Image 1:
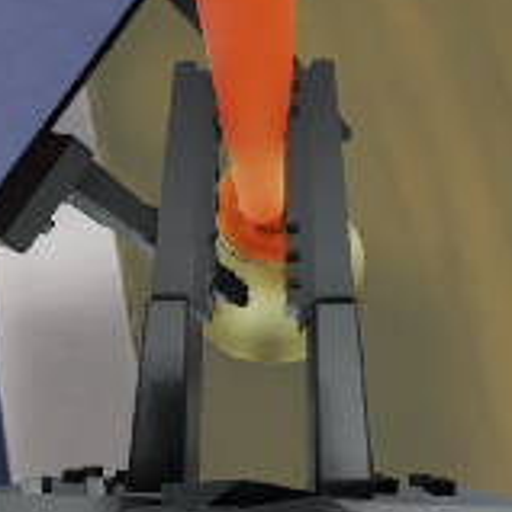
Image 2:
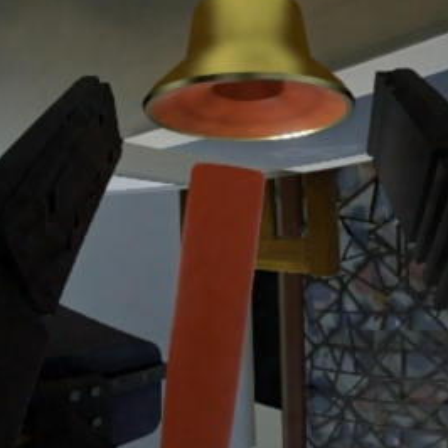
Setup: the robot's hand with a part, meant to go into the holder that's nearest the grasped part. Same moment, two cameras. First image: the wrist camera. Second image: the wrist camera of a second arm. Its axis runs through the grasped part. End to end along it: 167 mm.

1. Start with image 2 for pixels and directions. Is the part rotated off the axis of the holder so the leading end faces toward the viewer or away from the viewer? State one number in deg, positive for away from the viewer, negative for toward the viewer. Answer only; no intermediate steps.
-4

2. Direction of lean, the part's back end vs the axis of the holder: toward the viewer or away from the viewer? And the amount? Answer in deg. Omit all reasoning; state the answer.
away, 4°

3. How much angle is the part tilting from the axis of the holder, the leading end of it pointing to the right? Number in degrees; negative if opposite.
8

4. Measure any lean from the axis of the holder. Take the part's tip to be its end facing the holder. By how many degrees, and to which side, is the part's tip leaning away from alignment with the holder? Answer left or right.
8 degrees, right
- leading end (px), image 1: (261, 202)
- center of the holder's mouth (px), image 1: (272, 206)
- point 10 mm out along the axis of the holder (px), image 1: (273, 194)
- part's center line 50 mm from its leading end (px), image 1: (258, 160)
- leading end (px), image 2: (229, 168)
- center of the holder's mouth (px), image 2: (249, 117)
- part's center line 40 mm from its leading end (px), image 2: (200, 401)
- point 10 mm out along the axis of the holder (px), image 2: (250, 177)
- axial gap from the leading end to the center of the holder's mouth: 9 mm
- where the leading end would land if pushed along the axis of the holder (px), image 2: (229, 114)
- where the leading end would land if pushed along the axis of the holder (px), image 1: (261, 213)
